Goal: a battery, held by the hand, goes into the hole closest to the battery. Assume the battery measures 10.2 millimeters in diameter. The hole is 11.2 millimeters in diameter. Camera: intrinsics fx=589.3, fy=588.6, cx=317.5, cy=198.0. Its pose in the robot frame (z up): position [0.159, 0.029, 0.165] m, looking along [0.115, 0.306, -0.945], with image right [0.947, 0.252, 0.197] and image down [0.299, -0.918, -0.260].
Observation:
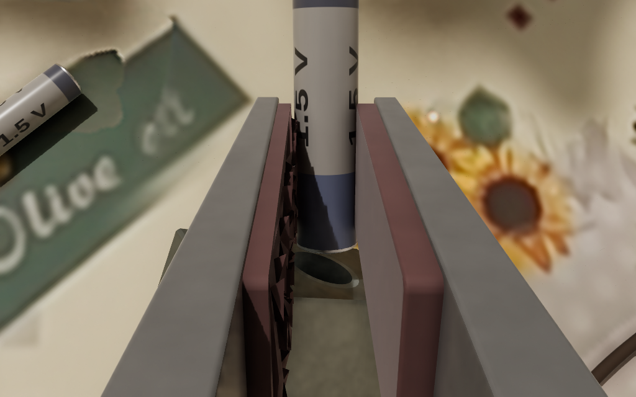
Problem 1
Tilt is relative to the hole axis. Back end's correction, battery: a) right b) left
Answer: a
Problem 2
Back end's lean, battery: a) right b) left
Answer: b
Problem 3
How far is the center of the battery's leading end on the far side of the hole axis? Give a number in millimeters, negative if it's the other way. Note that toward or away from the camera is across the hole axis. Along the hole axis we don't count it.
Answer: -0.4
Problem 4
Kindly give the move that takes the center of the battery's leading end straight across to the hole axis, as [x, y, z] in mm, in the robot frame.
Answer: [0.2, 0.2, -0.3]
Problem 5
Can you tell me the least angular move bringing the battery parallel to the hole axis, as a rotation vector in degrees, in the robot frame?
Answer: [2, 11, -18]
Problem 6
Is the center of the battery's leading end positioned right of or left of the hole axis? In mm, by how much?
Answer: Left, 0.2 mm
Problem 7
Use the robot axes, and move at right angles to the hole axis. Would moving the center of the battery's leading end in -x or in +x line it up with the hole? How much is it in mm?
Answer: +x, 0.2 mm
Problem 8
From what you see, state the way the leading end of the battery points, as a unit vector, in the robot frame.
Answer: [0.33, -0.81, -0.48]
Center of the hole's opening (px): (321, 267)
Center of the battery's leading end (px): (326, 251)
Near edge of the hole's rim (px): (316, 278)
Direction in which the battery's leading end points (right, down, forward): [0.01, 0.97, 0.24]
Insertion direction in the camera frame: [-0.35, 0.90, 0.25]
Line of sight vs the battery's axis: 71°
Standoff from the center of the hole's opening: 3.2 mm
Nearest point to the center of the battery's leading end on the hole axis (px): (328, 250)
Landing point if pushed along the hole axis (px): (320, 267)
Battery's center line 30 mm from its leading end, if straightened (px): (393, 82)
